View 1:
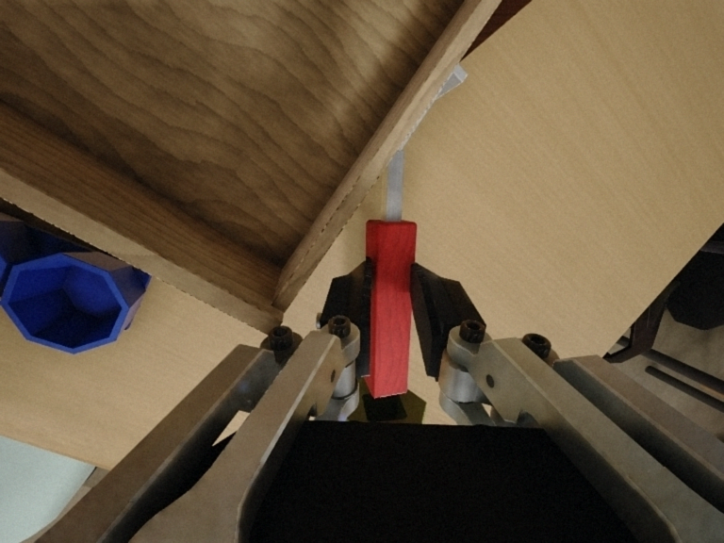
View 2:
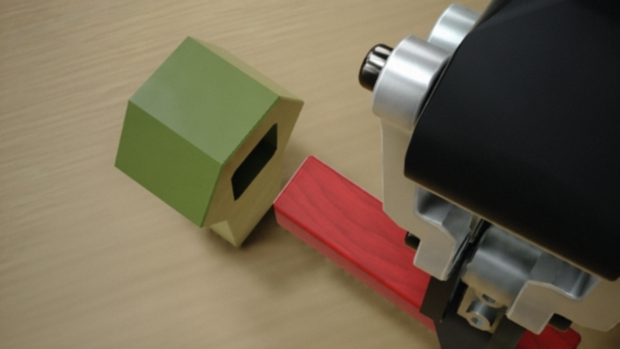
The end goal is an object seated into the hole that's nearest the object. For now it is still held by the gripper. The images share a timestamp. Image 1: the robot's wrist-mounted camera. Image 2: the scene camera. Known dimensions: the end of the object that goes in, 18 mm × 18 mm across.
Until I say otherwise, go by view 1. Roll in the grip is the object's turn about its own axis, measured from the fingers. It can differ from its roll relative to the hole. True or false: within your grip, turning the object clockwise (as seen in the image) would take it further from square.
False
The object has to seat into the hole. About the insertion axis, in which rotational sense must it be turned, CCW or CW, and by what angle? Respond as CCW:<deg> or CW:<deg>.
CW:6.3
